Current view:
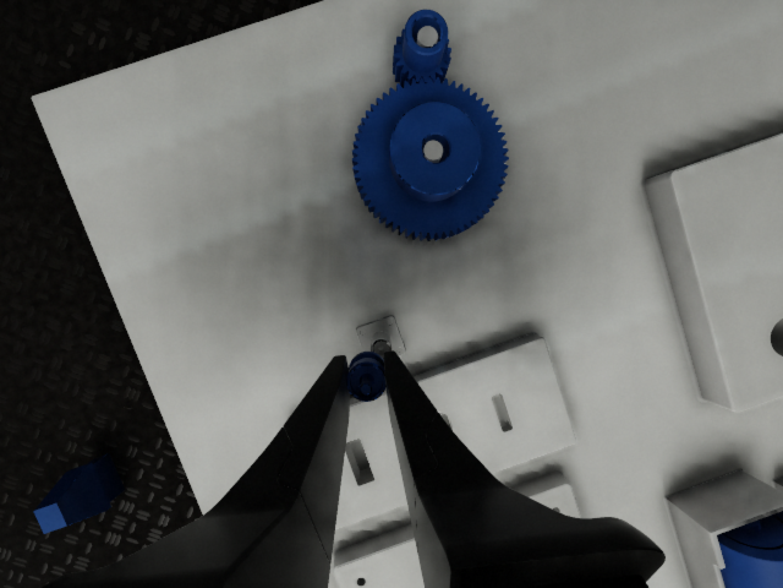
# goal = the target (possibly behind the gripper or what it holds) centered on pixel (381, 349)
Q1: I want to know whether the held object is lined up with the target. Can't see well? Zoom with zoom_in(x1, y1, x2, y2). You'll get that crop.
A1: zoom_in(290, 320, 420, 450)
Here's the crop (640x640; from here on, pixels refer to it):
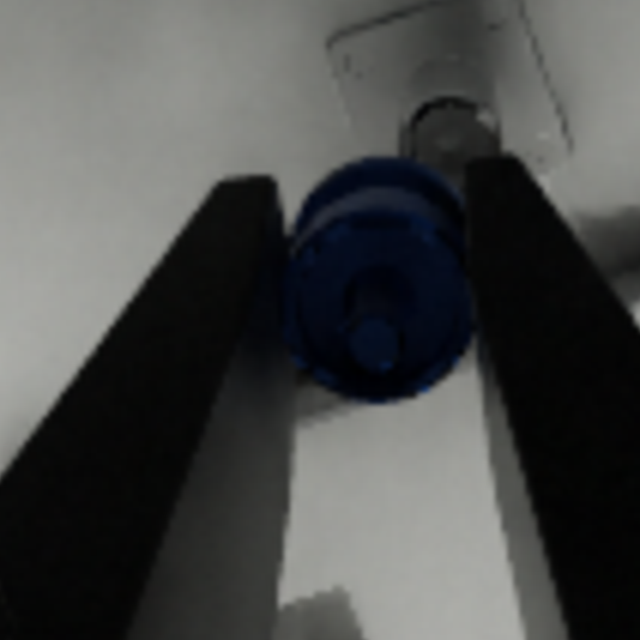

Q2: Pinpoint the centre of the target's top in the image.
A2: [450, 145]

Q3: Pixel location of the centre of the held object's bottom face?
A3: [385, 247]

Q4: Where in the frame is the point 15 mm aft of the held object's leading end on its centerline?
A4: [378, 307]

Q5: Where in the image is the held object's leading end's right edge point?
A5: [479, 251]

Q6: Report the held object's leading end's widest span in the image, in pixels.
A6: 190

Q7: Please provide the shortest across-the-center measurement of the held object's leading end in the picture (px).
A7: 186

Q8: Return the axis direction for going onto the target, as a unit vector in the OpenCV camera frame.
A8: [-0.04, -0.06, 1.00]

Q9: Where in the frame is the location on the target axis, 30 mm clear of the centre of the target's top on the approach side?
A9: [452, 268]

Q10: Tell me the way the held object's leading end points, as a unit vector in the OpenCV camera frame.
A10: [-0.05, -0.03, 1.00]

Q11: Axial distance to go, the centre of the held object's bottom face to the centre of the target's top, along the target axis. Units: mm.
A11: Can't tell exactly from nearly end-on: probably 0 to 3 mm. A side view would settle it.

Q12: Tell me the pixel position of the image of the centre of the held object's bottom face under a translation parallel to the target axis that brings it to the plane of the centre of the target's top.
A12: [385, 244]

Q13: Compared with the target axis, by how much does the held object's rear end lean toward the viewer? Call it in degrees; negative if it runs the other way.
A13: 2

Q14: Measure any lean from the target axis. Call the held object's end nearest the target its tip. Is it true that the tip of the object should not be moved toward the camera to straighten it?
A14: No

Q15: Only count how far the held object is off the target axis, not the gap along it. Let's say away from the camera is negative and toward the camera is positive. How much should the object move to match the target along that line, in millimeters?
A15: +8.1 mm
